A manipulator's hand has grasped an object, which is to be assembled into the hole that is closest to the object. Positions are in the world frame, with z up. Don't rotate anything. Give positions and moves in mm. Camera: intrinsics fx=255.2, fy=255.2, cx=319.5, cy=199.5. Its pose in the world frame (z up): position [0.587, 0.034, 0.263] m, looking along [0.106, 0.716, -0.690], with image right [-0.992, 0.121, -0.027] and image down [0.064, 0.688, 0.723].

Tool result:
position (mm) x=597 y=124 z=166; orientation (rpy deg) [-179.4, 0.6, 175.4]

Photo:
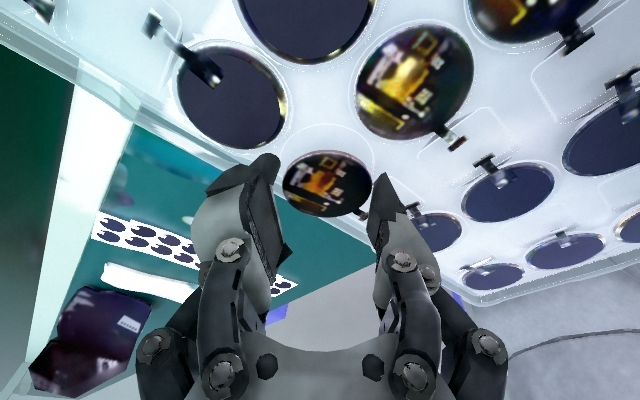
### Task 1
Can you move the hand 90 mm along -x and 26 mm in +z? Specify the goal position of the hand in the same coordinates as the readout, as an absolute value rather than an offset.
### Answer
x=507 y=124 z=192

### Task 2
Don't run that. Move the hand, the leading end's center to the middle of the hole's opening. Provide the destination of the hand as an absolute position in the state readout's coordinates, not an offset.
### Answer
x=597 y=118 z=159
